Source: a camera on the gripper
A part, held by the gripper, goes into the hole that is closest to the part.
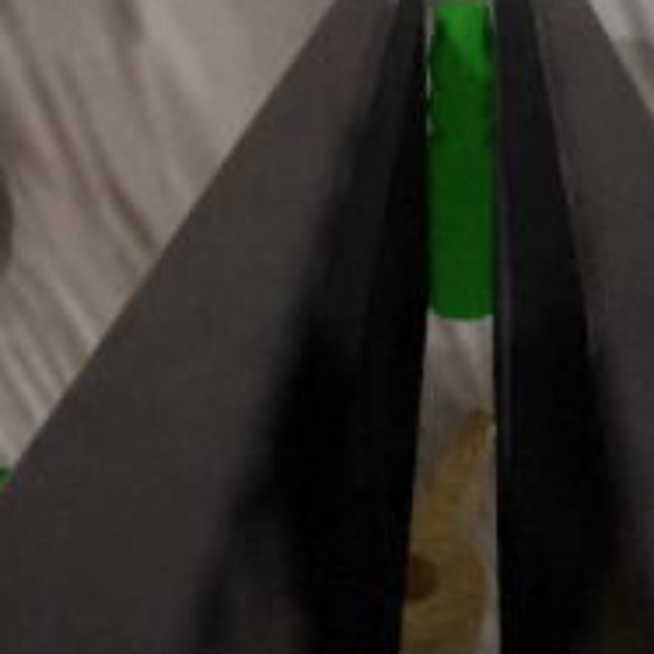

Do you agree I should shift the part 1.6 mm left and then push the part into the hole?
Not yet. Tilt the part's tail end 9° right and 4° away from the camera, pivoting on its leading end. Then make that move, and push it straight in.
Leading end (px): [464, 302]
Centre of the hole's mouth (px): [403, 576]
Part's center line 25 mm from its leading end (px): [462, 38]
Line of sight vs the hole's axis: 49°
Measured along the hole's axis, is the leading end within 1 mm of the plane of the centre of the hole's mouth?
No
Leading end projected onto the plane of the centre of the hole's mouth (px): [419, 577]
